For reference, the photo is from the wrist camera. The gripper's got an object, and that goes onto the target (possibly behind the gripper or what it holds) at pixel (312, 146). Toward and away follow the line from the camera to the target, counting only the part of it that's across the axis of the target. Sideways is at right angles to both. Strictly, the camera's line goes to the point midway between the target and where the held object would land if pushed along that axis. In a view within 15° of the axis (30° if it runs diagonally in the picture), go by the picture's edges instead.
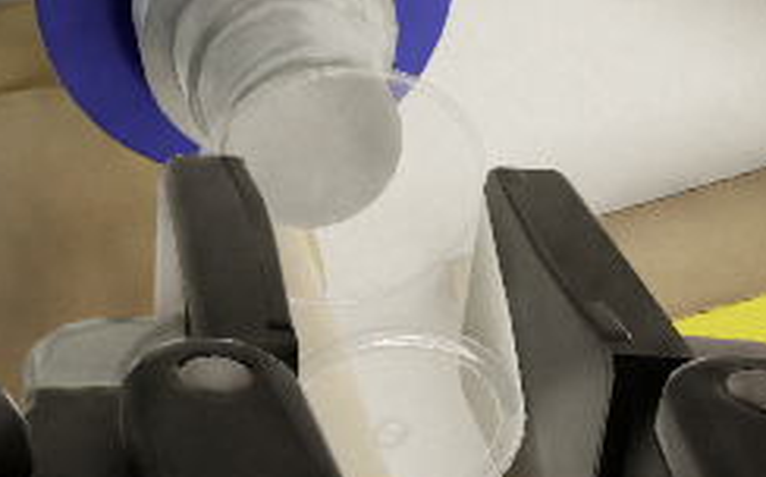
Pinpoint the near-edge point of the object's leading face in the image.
(287, 74)
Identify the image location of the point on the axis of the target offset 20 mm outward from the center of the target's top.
(348, 235)
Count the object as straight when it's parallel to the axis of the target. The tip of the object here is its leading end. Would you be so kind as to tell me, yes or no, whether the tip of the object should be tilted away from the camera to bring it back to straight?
Yes
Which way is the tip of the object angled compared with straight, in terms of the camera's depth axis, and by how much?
Toward the camera, 11°
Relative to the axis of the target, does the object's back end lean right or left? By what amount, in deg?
left, 6°
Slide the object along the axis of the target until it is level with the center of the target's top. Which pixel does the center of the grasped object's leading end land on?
(329, 169)
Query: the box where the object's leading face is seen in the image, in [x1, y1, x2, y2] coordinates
[189, 63, 487, 303]
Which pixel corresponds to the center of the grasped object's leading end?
(337, 188)
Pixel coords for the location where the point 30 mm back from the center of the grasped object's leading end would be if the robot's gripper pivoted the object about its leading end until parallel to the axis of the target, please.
(400, 340)
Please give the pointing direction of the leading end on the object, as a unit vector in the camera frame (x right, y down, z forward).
[0.02, -0.57, 0.82]
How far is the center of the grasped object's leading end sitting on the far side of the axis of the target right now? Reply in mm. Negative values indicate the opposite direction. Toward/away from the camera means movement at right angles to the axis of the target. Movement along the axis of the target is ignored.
2.9
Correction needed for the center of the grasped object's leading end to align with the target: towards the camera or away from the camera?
towards
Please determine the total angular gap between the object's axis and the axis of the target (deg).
13°
